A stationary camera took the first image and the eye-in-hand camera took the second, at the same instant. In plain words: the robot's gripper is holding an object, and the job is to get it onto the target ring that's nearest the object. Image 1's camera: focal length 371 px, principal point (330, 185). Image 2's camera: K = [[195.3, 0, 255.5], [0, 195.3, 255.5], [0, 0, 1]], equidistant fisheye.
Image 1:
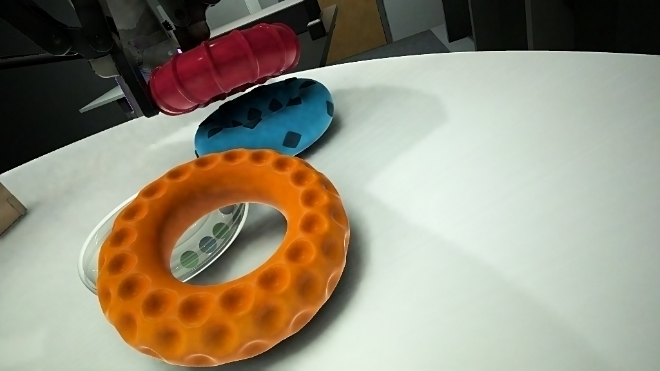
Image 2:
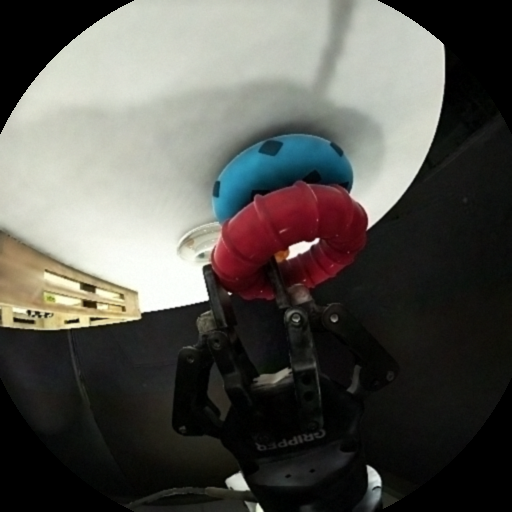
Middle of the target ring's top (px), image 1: (255, 102)
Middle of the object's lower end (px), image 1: (237, 92)
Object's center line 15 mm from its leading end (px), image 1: (226, 69)
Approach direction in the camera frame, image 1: [0.32, 0.80, 0.51]
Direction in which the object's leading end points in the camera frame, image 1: [0.37, 0.89, 0.27]
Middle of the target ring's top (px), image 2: (292, 214)
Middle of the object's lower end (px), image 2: (286, 234)
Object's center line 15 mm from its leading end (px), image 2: (294, 254)
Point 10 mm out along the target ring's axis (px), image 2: (297, 228)
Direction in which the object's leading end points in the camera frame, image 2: [-0.24, -0.82, 0.51]
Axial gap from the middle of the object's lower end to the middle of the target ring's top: 11.2 mm
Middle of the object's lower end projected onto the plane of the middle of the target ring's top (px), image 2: (281, 219)
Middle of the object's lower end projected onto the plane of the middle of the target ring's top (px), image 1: (244, 108)

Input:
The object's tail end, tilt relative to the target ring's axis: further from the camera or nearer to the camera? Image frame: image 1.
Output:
Further

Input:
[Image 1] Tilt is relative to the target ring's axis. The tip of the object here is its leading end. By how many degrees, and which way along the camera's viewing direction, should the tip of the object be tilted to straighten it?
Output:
15° away from the camera

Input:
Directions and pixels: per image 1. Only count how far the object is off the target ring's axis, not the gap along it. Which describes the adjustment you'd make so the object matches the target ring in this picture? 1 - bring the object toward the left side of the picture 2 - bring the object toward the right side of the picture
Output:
2

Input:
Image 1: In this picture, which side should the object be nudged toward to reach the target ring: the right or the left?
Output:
It should be nudged toward the right.

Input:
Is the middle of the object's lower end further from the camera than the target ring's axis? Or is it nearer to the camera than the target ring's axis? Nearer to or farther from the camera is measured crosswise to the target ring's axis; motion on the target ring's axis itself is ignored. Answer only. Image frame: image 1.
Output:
Nearer
